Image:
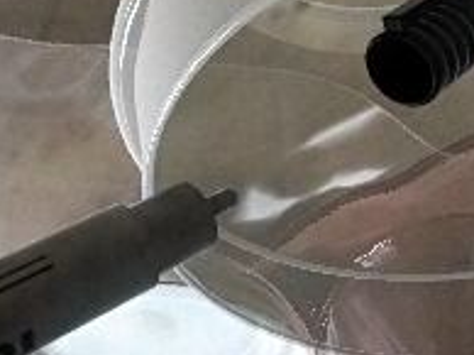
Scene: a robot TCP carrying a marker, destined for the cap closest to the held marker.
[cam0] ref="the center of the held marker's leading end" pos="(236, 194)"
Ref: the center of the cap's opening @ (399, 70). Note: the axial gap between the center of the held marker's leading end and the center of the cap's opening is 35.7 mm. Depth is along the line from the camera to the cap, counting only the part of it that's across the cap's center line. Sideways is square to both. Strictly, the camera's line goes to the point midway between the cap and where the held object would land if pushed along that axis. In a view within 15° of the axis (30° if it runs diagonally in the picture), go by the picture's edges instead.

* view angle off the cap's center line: 42°
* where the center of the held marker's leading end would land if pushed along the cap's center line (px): (387, 82)
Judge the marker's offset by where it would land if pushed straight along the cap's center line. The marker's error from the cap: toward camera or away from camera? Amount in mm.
Away from camera, 3.3 mm.
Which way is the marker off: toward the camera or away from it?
Away from the camera, 3.3 mm.
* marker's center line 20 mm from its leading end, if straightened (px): (128, 274)
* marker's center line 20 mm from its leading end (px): (112, 256)
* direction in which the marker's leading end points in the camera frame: [0.84, -0.28, 0.46]
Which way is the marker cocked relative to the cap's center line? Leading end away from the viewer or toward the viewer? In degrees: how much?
3° toward
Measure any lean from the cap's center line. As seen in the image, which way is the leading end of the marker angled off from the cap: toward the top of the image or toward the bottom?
bottom
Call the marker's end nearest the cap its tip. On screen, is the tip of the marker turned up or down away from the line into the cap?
down
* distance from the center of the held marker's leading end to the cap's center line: 3.3 mm
